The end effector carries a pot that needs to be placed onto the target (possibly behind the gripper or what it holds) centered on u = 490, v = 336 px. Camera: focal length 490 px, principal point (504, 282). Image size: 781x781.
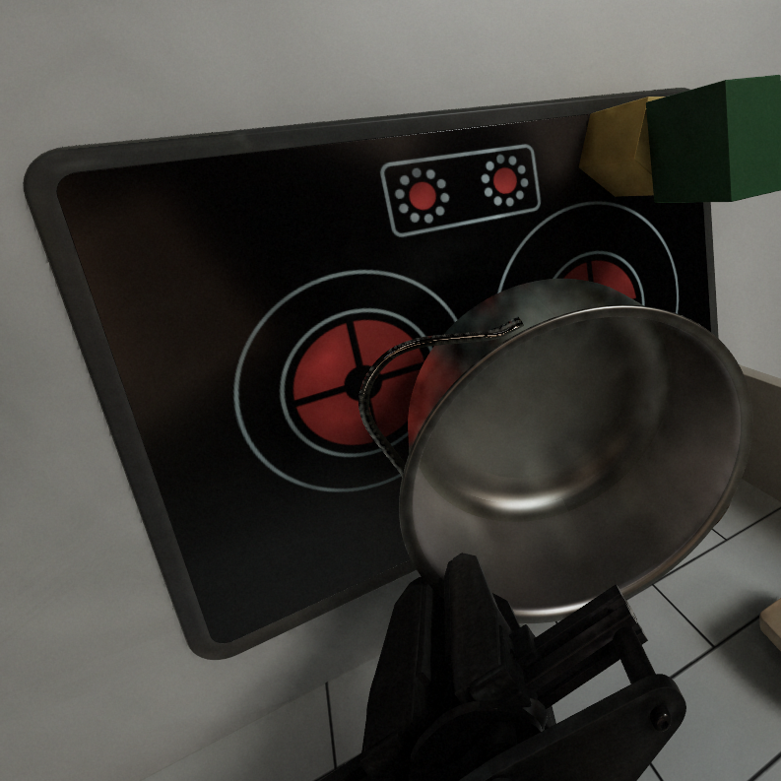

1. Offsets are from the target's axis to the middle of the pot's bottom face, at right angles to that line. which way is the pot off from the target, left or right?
right

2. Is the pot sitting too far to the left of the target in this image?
No

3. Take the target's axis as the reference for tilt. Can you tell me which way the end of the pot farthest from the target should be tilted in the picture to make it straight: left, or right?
Right

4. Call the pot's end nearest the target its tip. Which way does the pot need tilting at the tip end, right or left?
Left

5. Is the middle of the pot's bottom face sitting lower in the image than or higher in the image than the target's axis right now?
Lower

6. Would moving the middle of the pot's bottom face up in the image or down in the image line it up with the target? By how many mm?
Up, 20.9 mm

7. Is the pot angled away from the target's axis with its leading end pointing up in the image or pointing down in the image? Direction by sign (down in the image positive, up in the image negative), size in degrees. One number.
-10

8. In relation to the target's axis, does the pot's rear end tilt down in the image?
Yes

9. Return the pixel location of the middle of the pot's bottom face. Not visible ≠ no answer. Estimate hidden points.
(538, 395)

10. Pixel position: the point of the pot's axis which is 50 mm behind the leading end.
(589, 477)

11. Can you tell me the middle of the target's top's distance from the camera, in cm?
21.7 cm

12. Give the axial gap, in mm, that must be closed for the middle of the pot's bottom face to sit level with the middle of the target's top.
23.1 mm

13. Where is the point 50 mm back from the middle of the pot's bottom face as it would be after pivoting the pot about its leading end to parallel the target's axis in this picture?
(613, 448)

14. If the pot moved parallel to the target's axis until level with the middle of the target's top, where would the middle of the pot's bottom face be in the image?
(514, 377)

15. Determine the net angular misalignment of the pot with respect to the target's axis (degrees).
14 deg
